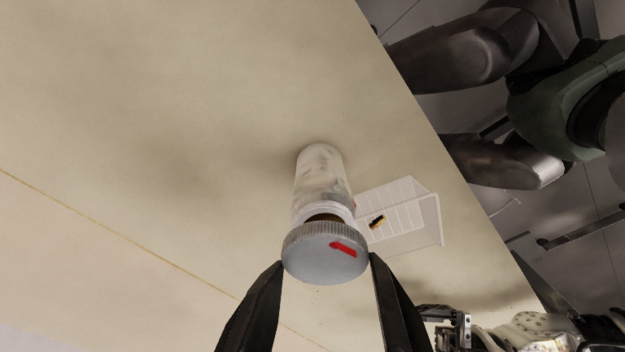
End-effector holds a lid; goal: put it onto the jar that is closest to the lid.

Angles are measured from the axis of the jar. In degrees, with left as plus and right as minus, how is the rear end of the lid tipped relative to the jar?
+2.8°

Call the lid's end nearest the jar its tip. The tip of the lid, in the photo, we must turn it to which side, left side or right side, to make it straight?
left

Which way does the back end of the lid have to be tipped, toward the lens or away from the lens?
Toward the lens

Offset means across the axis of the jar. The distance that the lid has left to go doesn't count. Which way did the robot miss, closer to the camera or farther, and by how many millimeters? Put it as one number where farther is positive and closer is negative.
-5.5 mm
